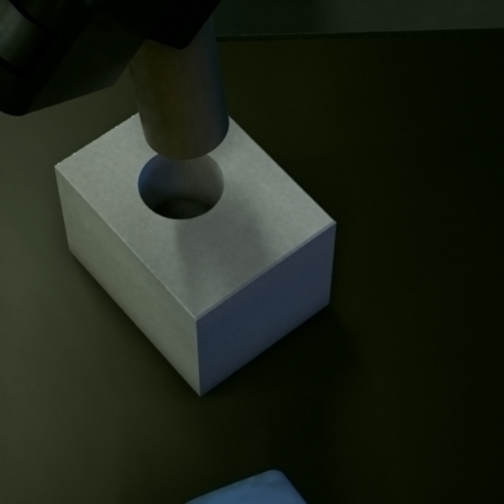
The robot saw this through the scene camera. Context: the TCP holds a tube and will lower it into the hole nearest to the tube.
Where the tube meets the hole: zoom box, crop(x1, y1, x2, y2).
crop(40, 0, 330, 290)
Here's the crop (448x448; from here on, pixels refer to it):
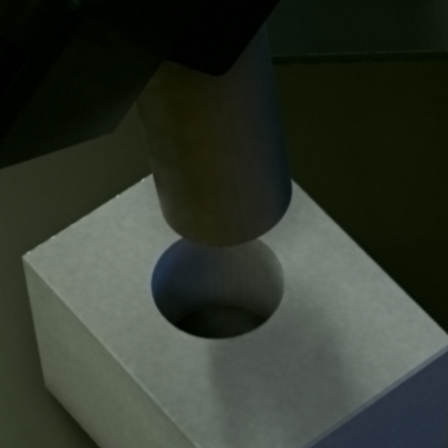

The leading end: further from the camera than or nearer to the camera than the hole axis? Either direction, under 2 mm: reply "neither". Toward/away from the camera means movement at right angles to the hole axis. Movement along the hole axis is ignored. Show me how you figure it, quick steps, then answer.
Leading end at x=226, y=195, hole at x=218, y=282
Gap along the axis ≈ 30.4 mm
Pushed straight in, it lands at x=231, y=288
Its miss has a component of 6.5 px nearer to the camera
Scale that way ≈ 4.27 px/mm
Offset = 6.5 / 4.27 = 1.5 mm
So: neither

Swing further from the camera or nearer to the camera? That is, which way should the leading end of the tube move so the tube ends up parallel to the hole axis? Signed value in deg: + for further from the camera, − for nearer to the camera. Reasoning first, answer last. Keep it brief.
If it were straight, the tube would be seen about 36° from end-on
It's seen about 41° from end-on
Its tail end leans 41 - 36 = 5° further from the camera, so its leading end points nearer to the camera
So: 5

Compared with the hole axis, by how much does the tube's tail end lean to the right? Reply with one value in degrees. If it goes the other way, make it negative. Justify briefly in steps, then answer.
Leading end at x=226, y=195
20 mm back along its center line: x=211, y=122
If it were straight, that would be at x=222, y=127
The difference has a component of 10.4 px to the left
At about 5.68 px/mm, that's 10.4 / 5.68 = 1.8 mm
Its tail end leans asin(1.8 / 20) = 5° that way, so its leading end points to the right
So: -5
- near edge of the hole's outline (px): x=221, y=338
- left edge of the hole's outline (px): x=151, y=286
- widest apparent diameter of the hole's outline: 134 px
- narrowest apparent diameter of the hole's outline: 110 px
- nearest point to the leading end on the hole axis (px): x=212, y=189
